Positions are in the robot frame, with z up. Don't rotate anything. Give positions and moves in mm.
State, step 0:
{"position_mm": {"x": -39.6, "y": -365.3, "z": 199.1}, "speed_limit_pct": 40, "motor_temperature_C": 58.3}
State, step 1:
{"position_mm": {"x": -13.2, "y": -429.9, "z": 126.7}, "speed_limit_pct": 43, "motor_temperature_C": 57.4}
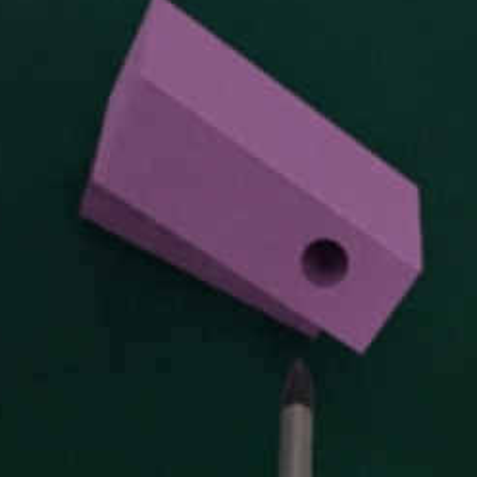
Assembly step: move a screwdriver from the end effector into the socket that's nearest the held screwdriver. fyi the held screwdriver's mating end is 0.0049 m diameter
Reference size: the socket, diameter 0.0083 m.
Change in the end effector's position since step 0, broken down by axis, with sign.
{"x": 26.4, "y": -64.6, "z": -72.4}
